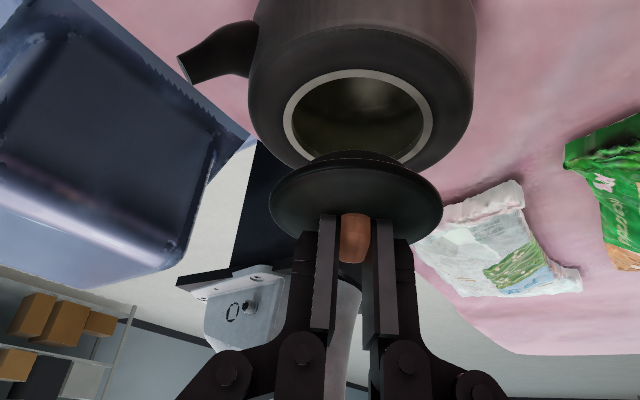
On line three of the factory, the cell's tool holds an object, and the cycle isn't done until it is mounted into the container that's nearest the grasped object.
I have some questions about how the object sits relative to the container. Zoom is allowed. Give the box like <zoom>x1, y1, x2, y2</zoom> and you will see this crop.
<zoom>210, 20, 480, 290</zoom>
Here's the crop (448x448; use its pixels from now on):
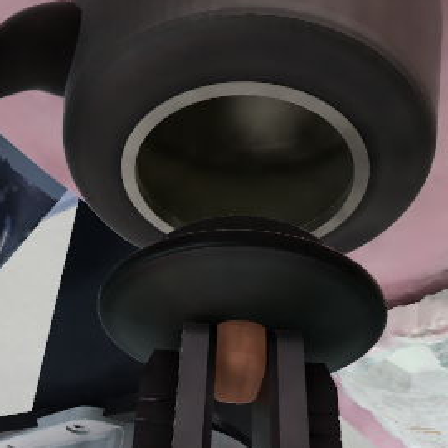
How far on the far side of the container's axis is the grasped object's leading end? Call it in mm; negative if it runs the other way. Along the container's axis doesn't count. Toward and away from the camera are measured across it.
2.7
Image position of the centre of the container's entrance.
(242,182)
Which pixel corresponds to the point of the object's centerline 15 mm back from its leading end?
(238,334)
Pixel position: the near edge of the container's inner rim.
(246,94)
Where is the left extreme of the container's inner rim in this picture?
(134,178)
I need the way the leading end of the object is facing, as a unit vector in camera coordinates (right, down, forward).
[0.08, -0.85, 0.53]
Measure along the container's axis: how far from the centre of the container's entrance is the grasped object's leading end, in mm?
24.9 mm
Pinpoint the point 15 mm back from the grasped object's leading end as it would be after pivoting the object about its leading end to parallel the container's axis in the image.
(238,334)
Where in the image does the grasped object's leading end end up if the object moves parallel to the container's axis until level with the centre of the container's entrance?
(244,190)
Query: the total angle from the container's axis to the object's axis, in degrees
0
